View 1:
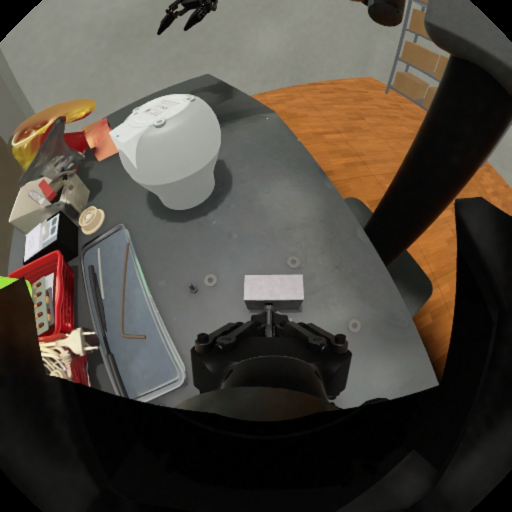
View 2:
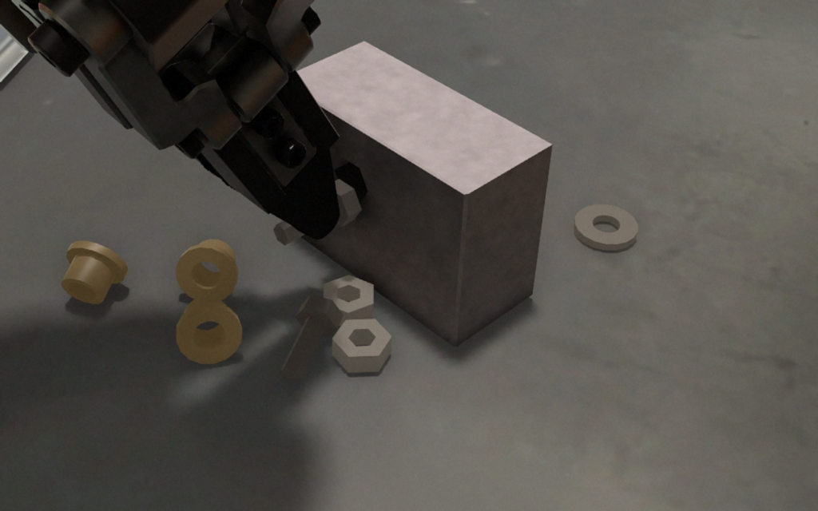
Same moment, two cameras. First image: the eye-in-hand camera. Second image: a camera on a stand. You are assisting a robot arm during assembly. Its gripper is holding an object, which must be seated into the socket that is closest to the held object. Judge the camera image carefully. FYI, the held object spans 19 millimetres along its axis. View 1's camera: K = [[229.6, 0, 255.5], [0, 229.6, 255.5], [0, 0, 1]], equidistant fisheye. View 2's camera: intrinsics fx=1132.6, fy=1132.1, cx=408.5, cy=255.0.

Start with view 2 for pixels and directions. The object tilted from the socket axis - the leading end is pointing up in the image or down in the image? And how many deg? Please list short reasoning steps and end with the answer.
Leading end at x=346, y=199
10 mm back along its center line: x=312, y=217
If it were straight, that would be at x=312, y=217
The difference has a component of 0.1 px up in the image
At about 4.58 px/mm, that's 0.1 / 4.58 = 0.0 mm
Its rear end leans asin(0.0 / 10) = 0° that way
Answer: 0°

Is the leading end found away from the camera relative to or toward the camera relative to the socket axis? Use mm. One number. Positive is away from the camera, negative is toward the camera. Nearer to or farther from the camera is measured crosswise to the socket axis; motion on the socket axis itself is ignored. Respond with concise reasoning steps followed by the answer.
View 2: leading end at x=346, y=199, socket at x=351, y=180
View 1: leading end at x=268, y=306, socket at x=268, y=304
Let g be the gap along the axis, d the offset away from view 2's camera, and s the offset downward in view 2
s ≈ 3.2 mm
In view 2 it looks 2.8 mm out along the axis: 0.84 g + 0.54 d = 2.8
In view 1 it looks -0.1 mm across the axis (right is positive): -0.7 d + 0.71 s = -0.1
Solving: g = 1.2 mm, d = 3.4 mm
Answer: 3.4
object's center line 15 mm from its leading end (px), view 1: x=268, y=320
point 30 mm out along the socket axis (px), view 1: x=268, y=333
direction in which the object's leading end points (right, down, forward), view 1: [0.02, -0.90, 0.44]
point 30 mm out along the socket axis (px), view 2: x=243, y=238
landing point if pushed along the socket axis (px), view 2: x=350, y=197
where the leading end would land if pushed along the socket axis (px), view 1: x=268, y=305

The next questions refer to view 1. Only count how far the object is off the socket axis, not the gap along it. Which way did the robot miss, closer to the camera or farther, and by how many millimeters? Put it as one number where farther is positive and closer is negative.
+4.6 mm

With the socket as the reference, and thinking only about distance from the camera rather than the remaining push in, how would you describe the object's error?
Further from the camera than the target
